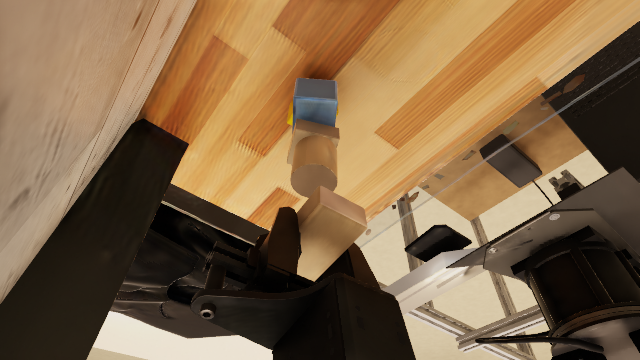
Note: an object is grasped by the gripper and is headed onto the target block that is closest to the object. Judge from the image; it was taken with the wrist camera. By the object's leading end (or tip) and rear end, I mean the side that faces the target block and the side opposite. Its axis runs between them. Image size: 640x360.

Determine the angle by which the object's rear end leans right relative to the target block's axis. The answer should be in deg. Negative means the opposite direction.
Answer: +1
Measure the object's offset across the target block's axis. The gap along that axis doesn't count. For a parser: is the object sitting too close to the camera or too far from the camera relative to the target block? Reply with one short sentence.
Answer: It is too far from the camera.
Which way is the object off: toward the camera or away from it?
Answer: Away from the camera, 4 mm.
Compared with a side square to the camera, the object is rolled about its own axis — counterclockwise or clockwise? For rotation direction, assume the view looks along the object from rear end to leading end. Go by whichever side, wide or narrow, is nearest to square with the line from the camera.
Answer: clockwise
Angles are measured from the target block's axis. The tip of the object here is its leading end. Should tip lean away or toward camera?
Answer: toward
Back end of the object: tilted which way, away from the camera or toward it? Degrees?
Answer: Toward the camera, 7°
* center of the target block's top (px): [313, 182]
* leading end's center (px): [310, 232]
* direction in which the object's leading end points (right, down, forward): [0.00, -0.58, 0.81]
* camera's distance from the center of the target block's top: 22.2 cm
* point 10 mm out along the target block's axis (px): [313, 193]
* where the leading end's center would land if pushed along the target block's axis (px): [313, 186]
